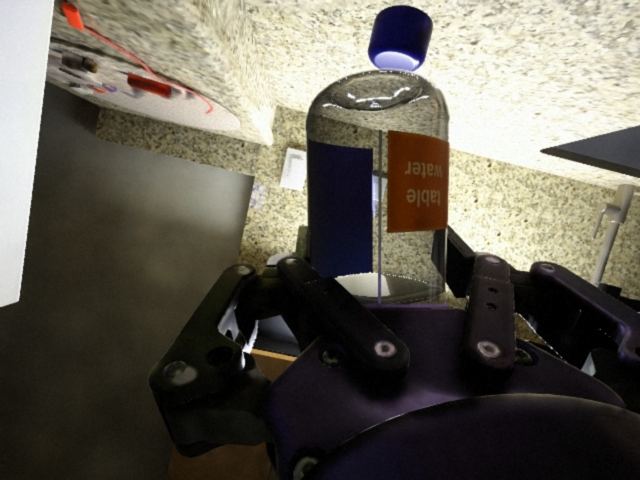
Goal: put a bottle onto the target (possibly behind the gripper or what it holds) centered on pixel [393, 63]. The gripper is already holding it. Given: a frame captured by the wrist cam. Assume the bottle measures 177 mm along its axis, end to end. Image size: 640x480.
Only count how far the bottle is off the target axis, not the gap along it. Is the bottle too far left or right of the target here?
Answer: left

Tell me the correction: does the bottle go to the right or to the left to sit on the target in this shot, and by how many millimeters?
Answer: To the right, 6 millimeters

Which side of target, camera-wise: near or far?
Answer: Near.

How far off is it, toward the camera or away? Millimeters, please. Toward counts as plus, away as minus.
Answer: +15 mm

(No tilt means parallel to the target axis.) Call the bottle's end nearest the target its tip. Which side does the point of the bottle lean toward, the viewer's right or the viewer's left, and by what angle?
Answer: The viewer's left, 14°

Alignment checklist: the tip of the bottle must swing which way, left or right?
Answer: right
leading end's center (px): (375, 92)
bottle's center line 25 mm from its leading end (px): (374, 144)
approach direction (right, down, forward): [0.23, -0.97, -0.10]
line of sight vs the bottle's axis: 70°
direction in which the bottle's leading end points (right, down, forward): [-0.01, -1.00, -0.10]
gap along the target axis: 22 mm
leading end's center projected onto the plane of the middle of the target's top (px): (386, 45)
